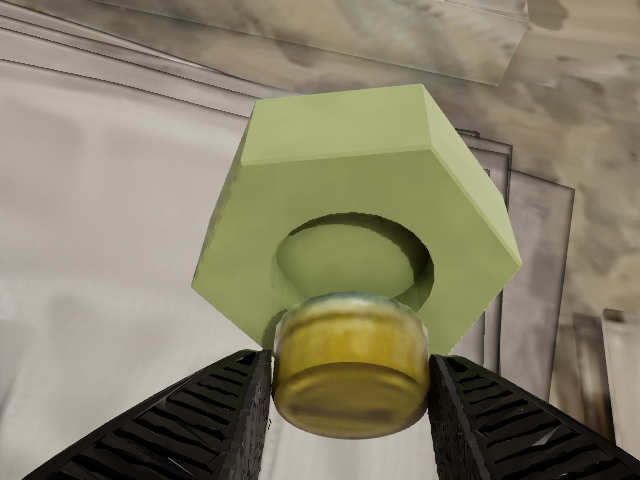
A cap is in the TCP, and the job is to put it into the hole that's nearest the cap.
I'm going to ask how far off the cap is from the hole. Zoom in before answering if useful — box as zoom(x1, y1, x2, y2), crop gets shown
zoom(230, 90, 580, 440)
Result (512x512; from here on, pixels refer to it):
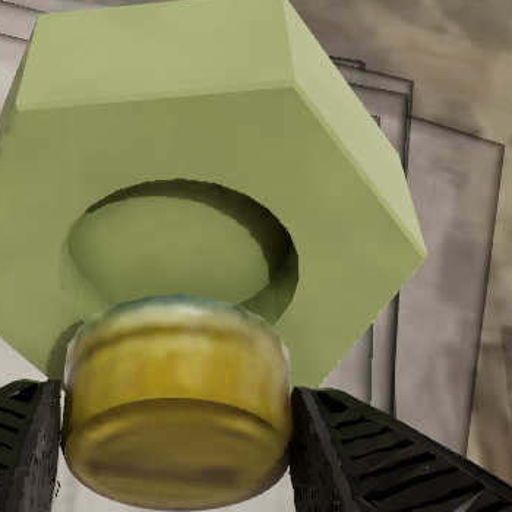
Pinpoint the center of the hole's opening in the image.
(177, 275)
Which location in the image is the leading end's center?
(176, 364)
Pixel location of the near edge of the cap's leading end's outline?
(178, 293)
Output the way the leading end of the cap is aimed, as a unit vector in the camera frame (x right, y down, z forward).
[0.03, -0.73, 0.69]
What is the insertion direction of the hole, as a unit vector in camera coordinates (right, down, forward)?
[0.05, -0.63, 0.77]
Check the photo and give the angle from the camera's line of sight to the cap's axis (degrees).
55 degrees
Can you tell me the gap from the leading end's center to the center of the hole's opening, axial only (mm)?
12 mm
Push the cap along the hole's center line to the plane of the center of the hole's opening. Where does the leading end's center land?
(177, 300)
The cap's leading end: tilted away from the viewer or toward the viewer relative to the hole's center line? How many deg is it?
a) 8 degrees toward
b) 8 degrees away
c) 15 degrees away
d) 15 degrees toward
a
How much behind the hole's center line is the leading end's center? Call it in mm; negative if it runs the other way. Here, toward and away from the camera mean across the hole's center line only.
5
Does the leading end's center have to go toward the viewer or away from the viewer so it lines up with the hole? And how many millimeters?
toward, 5 mm
